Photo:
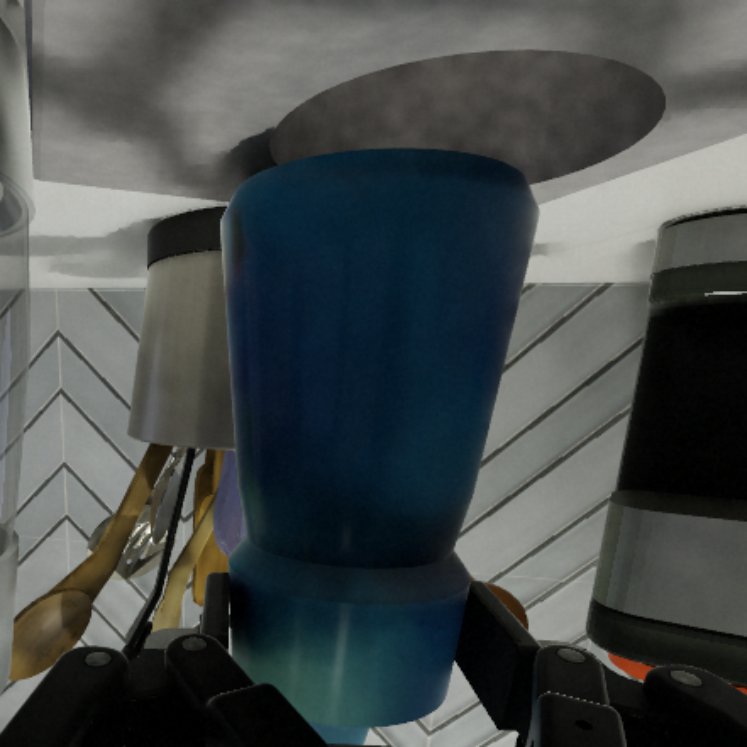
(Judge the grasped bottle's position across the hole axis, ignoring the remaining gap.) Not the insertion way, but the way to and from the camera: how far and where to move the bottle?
15.0 mm closer to the camera
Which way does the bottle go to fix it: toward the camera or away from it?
Toward the camera, 15.0 mm.
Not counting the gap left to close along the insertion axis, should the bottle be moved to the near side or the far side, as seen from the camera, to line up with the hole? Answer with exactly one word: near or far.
near
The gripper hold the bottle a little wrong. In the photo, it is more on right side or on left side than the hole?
Left side
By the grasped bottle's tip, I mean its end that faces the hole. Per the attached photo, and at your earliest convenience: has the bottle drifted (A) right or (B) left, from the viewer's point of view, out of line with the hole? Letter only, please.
B
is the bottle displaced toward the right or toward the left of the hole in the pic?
toward the left
